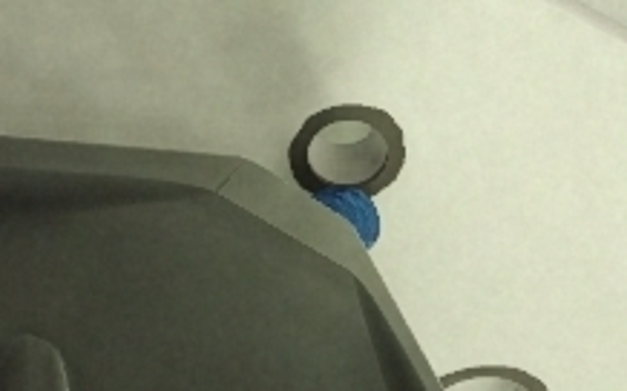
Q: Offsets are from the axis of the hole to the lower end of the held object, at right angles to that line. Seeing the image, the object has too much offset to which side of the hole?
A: The left
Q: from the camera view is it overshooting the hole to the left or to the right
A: to the left
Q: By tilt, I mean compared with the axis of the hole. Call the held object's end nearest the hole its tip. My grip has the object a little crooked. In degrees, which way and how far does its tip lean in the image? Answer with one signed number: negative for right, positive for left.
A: -20°
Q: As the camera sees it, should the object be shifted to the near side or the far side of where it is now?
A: the near side
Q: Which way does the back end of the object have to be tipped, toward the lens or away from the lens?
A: Away from the lens
